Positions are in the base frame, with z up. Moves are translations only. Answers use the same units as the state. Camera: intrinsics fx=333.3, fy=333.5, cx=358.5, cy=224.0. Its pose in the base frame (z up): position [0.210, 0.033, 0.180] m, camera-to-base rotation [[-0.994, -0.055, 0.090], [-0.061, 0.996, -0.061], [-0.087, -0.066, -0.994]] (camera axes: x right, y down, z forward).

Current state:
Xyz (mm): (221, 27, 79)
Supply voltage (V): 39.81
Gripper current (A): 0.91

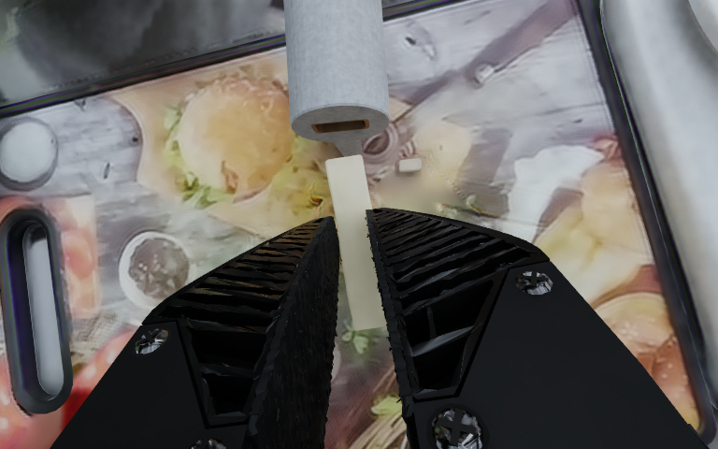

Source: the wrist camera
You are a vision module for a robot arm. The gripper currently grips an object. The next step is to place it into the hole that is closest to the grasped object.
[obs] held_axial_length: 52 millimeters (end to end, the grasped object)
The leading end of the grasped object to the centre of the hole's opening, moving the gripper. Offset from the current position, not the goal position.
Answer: (1, -9, 2)
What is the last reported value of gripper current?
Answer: 0.91 A
